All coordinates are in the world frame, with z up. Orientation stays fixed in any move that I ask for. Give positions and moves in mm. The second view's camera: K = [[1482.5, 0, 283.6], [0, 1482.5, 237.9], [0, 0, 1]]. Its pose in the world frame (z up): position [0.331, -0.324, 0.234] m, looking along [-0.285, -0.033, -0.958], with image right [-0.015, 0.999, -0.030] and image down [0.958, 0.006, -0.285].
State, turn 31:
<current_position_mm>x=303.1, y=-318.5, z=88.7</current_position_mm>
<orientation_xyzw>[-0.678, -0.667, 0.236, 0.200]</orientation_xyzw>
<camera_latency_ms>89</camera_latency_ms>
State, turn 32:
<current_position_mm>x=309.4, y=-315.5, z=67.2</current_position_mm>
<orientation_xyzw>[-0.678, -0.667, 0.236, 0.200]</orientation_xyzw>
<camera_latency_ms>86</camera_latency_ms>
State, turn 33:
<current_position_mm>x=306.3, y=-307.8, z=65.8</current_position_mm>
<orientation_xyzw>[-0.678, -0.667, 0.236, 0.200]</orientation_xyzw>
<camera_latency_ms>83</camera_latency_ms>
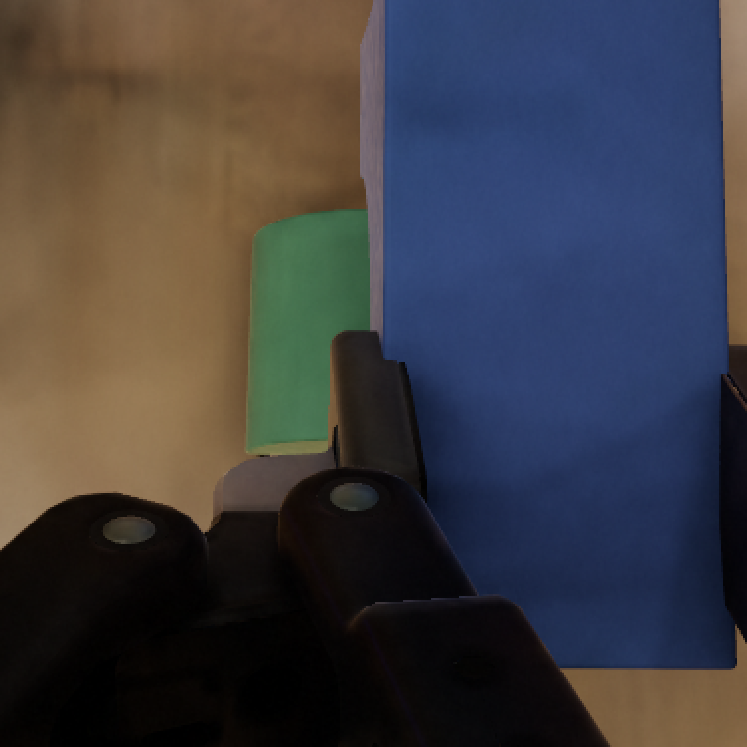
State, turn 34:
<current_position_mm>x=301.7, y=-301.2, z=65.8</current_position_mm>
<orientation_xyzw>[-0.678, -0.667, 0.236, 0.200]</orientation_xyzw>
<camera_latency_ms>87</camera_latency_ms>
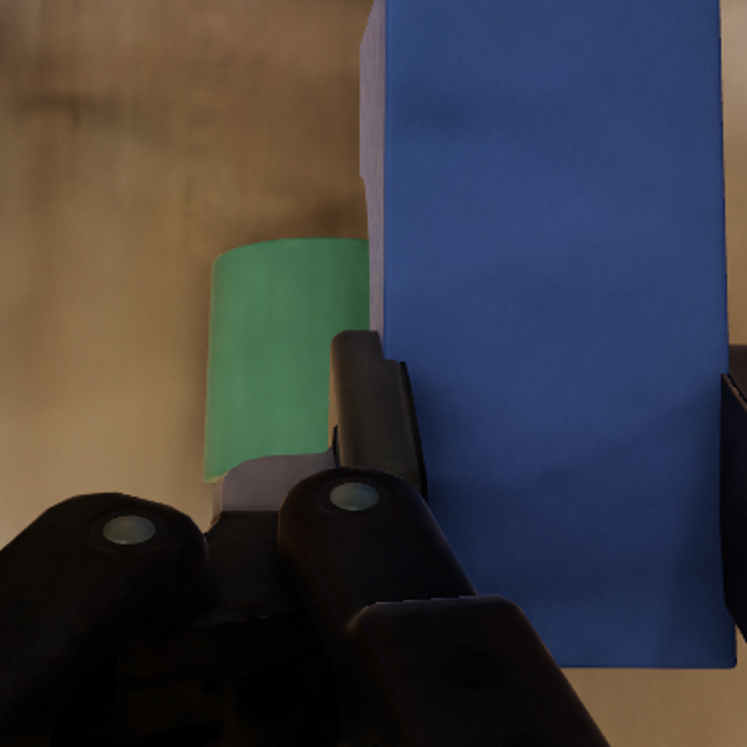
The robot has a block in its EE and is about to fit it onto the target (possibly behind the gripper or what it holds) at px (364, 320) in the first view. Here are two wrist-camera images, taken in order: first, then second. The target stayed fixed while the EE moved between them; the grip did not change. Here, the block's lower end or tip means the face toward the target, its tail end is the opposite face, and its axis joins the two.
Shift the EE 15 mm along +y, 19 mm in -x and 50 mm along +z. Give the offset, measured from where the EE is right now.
x=-19.0, y=15.0, z=50.0

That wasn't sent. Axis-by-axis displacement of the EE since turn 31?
x=-1.4, y=17.3, z=-22.9
